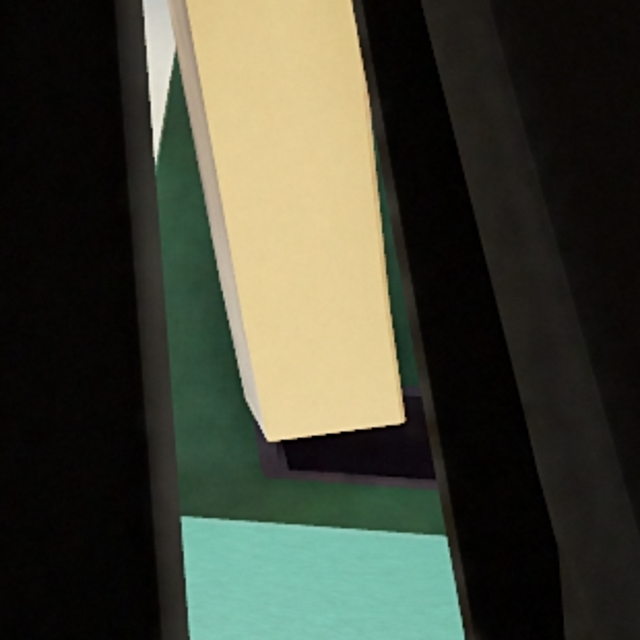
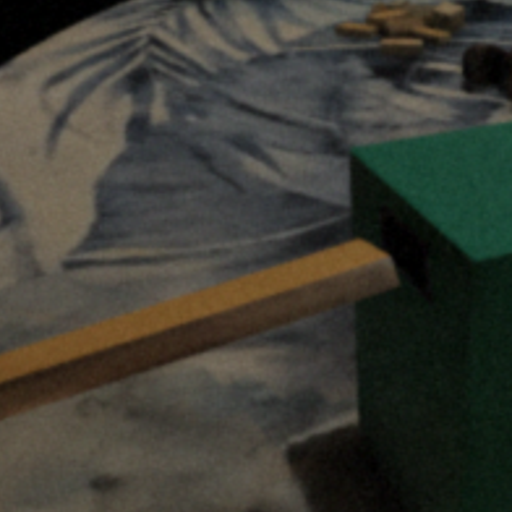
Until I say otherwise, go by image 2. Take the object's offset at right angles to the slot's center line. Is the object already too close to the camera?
Yes
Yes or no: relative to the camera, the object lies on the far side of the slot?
No
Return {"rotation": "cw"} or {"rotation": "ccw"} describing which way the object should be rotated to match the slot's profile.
{"rotation": "cw"}
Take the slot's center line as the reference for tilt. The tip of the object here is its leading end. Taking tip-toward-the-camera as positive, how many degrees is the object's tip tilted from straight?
2 degrees
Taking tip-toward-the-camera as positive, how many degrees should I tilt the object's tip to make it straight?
-2 degrees
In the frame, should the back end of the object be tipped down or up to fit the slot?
up
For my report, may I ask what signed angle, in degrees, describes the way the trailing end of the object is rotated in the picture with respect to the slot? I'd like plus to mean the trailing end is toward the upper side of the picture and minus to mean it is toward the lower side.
-6°
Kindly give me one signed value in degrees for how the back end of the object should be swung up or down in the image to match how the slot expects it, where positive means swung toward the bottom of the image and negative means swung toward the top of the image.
-6°
